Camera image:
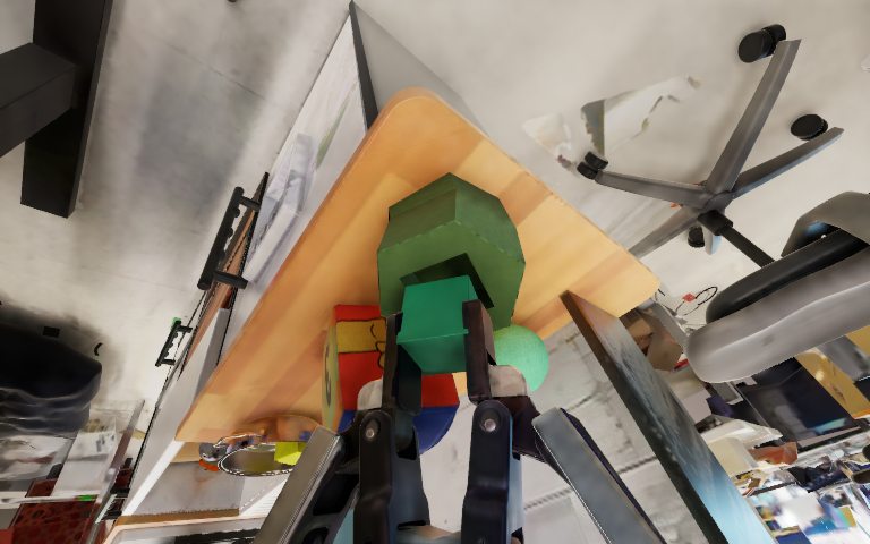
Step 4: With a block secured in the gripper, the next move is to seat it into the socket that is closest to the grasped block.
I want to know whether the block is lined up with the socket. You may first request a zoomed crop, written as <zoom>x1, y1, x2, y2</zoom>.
<zoom>360, 210, 540, 390</zoom>
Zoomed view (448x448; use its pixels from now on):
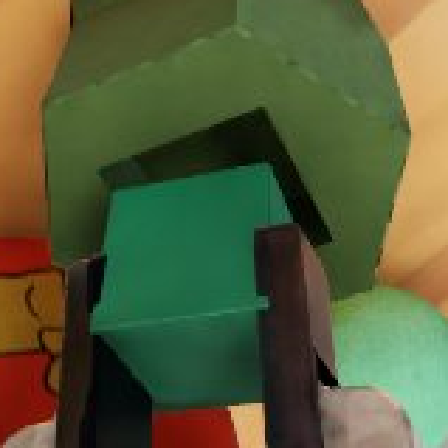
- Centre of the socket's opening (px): (217, 206)
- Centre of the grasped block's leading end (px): (214, 225)
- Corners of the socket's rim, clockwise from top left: (95, 169), (263, 106), (334, 241), (178, 290)
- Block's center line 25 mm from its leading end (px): (207, 343)
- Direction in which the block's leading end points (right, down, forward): [0.07, -0.73, 0.68]
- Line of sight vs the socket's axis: 39°
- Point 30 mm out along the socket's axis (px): (210, 321)
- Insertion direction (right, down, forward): [0.07, -0.58, 0.81]
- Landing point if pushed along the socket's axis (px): (215, 203)
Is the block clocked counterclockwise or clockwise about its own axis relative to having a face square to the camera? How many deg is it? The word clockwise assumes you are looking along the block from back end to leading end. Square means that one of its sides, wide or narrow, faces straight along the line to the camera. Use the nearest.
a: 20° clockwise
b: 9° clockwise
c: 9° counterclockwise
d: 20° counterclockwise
d
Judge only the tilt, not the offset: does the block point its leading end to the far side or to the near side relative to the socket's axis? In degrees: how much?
Near side, 11°
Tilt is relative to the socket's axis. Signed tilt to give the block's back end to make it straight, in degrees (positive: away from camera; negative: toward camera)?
-11°
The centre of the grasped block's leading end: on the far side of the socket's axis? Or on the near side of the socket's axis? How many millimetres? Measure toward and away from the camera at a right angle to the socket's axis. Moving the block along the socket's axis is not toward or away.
Near side, 1 mm
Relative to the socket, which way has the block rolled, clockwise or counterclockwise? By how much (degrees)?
Clockwise, 8°
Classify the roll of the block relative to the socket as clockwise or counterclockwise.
Clockwise
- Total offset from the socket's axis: 1 mm
